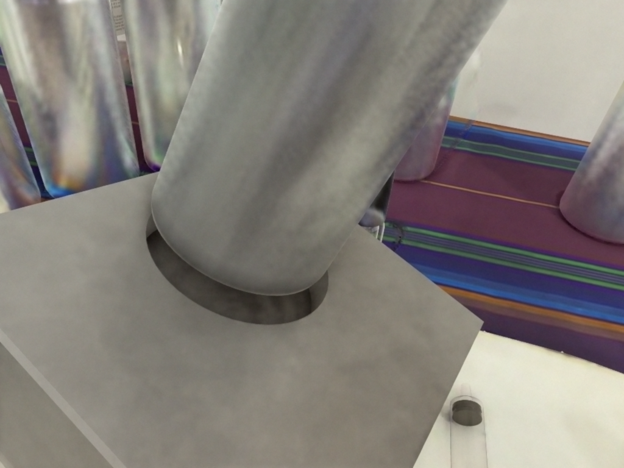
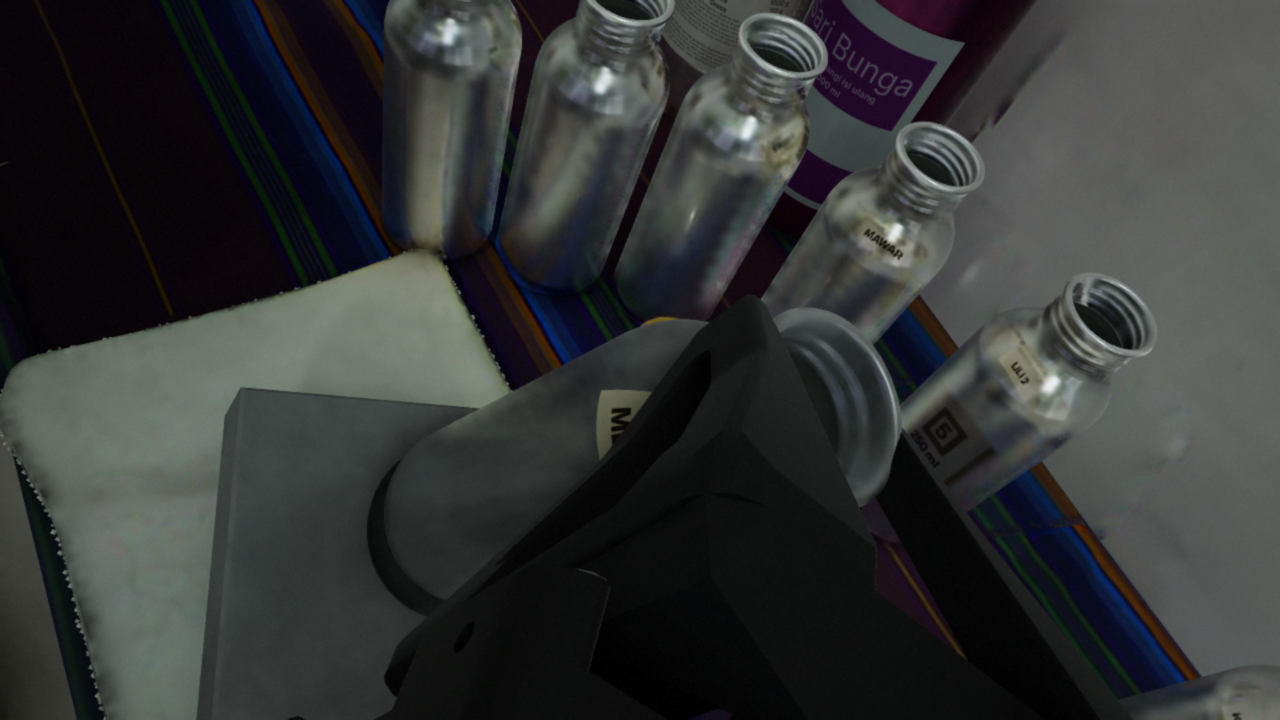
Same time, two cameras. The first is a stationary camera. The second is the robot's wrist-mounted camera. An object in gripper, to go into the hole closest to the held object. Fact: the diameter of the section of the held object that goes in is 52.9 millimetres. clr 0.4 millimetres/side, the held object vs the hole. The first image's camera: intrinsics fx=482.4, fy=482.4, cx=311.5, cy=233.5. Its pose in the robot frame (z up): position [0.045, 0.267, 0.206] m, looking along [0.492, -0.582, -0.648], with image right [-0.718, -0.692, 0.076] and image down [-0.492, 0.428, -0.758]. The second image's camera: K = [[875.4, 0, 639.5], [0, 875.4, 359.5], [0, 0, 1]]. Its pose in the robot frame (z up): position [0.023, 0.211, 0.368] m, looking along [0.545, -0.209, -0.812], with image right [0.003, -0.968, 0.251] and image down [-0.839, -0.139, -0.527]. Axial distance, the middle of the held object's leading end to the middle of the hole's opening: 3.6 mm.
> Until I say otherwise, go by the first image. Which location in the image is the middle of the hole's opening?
x=243, y=249
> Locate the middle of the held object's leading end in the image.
x=242, y=229
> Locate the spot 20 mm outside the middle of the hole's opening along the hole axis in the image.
x=269, y=194
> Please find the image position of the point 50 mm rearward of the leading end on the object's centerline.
x=323, y=70
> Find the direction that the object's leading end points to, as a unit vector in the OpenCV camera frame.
[-0.45, 0.73, 0.51]
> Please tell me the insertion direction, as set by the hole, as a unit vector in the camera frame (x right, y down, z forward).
[-0.42, 0.73, 0.54]
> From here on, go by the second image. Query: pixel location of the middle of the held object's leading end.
x=468, y=513
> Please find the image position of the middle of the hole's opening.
x=457, y=528
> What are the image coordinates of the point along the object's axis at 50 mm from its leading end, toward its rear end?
x=545, y=490
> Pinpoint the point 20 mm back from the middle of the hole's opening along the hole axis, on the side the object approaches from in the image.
x=481, y=519
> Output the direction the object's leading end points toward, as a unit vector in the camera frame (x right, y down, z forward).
[-0.55, 0.26, 0.80]
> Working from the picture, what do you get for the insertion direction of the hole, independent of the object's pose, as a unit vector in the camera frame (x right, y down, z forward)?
[-0.51, 0.28, 0.81]
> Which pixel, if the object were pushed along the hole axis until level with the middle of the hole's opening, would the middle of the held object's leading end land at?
x=464, y=515
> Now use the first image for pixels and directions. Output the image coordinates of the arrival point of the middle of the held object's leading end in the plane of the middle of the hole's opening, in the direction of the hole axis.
x=238, y=238
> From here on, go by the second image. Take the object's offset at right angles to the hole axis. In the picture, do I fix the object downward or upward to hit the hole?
Fix it downward in the picture.
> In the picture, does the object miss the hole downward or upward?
It misses upward in the picture.
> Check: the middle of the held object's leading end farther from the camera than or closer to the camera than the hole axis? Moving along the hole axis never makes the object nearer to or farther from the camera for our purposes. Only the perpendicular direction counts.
farther
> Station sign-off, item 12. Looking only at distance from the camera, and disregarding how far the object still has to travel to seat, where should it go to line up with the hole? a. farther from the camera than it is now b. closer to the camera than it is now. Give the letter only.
b
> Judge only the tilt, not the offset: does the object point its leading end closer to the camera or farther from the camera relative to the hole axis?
closer
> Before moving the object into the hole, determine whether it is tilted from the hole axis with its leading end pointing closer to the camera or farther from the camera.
closer
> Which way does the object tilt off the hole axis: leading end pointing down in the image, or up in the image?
up
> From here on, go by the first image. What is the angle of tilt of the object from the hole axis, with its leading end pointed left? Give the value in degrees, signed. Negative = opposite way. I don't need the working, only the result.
2
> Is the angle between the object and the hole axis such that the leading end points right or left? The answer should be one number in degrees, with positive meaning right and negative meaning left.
-2
